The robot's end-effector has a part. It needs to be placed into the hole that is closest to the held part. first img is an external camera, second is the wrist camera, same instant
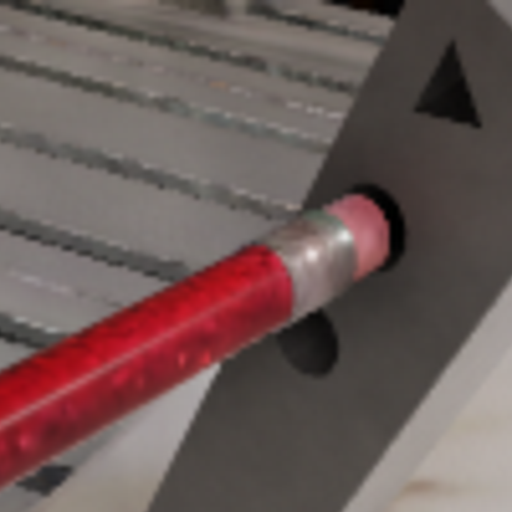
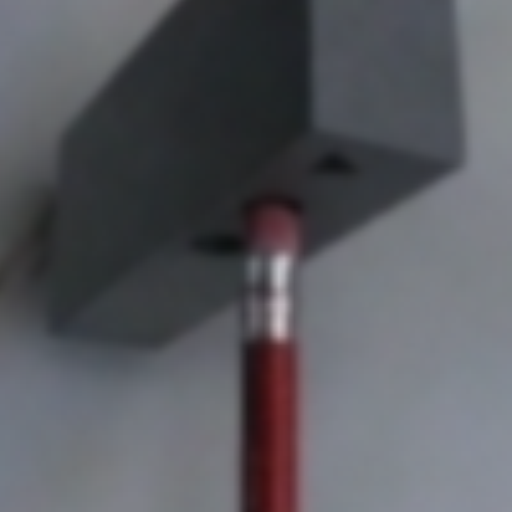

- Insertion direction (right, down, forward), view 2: [-0.01, -0.96, 0.27]
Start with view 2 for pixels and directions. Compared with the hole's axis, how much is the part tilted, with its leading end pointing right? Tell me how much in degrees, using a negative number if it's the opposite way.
0.6
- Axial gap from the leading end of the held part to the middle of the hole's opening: 1 mm
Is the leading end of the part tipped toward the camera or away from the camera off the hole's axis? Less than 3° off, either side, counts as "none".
Away
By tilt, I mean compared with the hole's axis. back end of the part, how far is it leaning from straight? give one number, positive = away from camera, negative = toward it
-3.9°
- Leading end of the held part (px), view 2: (270, 214)
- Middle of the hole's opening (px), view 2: (271, 208)
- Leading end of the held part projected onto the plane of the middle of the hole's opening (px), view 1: (369, 228)
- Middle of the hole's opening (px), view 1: (370, 228)
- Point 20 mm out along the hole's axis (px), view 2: (272, 348)
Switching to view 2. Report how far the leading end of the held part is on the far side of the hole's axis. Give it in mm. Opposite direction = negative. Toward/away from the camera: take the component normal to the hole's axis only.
0
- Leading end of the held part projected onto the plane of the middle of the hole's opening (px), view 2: (270, 208)
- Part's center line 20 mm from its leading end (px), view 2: (269, 351)
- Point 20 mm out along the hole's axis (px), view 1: (265, 302)
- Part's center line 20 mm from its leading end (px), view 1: (257, 290)
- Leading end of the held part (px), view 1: (364, 231)
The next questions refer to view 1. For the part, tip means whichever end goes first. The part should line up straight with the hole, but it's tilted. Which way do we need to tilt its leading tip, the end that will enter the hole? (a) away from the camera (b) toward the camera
b
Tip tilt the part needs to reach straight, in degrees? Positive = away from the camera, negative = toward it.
-2.0°
